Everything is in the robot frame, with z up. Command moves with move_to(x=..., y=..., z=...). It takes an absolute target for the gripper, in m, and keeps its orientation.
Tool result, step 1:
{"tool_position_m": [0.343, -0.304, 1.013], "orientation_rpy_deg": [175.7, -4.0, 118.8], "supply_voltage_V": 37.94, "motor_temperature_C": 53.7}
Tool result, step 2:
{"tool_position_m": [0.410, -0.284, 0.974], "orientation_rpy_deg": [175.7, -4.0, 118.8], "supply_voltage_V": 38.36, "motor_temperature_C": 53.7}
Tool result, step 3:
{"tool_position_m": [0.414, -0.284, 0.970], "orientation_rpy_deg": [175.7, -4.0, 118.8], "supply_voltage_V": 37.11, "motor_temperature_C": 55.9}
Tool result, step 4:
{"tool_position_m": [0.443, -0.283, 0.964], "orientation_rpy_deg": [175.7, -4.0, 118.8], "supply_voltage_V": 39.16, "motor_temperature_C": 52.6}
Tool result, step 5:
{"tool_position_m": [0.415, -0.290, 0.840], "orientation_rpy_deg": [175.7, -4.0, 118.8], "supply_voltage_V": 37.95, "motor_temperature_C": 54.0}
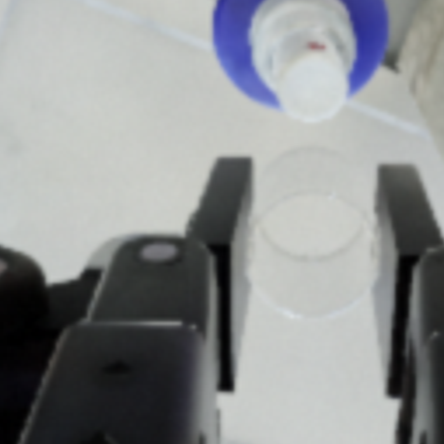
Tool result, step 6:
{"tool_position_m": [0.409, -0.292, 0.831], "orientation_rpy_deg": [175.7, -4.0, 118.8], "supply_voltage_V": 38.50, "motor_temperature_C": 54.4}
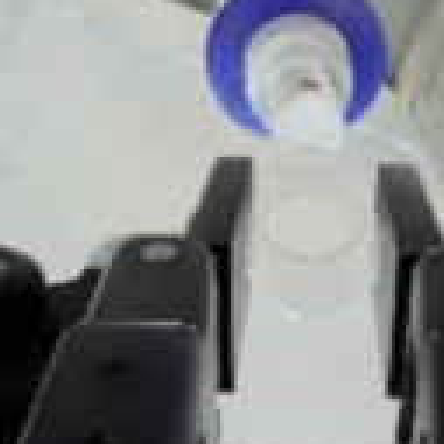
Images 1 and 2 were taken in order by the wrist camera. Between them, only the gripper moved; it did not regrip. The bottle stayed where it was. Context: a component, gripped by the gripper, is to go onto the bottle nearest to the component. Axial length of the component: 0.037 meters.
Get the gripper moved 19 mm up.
move_to(x=0.409, y=-0.292, z=0.850)
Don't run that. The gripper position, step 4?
[0.443, -0.283, 0.964]
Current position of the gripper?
[0.409, -0.292, 0.831]
